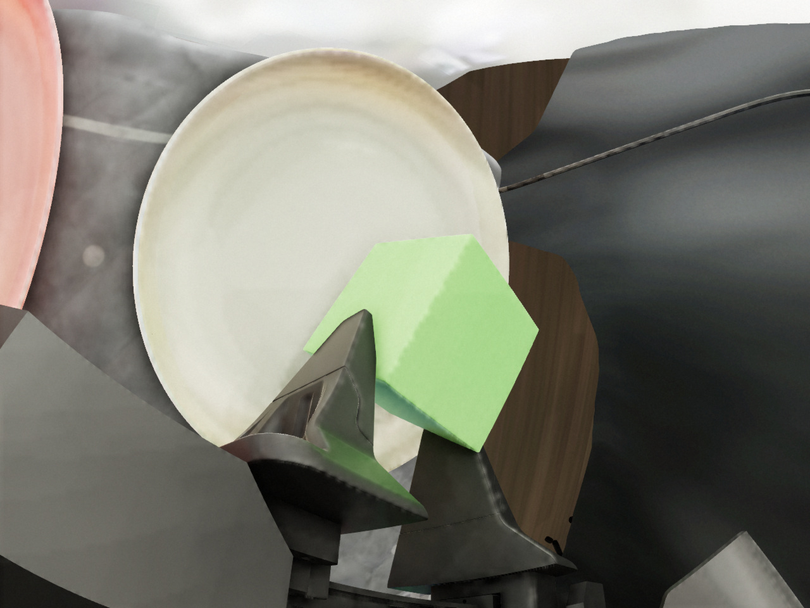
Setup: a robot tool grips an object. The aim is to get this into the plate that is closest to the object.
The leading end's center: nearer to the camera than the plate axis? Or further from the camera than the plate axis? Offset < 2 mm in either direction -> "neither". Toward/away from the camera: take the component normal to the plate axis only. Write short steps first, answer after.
Leading end at [382, 331], plate at [379, 267]
Gap along the axis ≈ 13.3 mm
Pushed straight in, it lands at [362, 327]
Its miss has a component of 9.2 px nearer to the camera
Scale that way ≈ 1.88 px/mm
Offset = 9.2 / 1.88 = 4.9 mm
Final answer: Nearer
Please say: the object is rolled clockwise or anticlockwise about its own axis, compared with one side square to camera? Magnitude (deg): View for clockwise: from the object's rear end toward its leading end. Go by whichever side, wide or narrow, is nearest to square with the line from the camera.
Clockwise, 26 degrees
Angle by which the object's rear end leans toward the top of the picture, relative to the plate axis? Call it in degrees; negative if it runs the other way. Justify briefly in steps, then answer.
Leading end at [382, 331]
50 mm back along its center line: [479, 350]
If it were straight, that would be at [483, 353]
The difference has a component of 3.1 px toward the top of the picture
At about 3.26 px/mm, that's 3.1 / 3.26 = 1.0 mm
Its rear end leans asin(1.0 / 50) = 1° that way, so its leading end points toward the bottom of the picture
Final answer: 1
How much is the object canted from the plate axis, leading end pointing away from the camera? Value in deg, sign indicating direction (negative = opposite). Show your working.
If it were straight, the object would be seen about 39° from end-on
It's seen about 36° from end-on
Its rear end leans 39 - 36 = 3° nearer to the camera, so its leading end points further from the camera
Final answer: 3
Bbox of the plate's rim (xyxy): [140, 51, 507, 482]
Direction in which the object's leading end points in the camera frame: [-0.63, -0.06, 0.78]
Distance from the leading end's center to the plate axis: 26.4 mm
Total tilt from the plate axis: 3 degrees
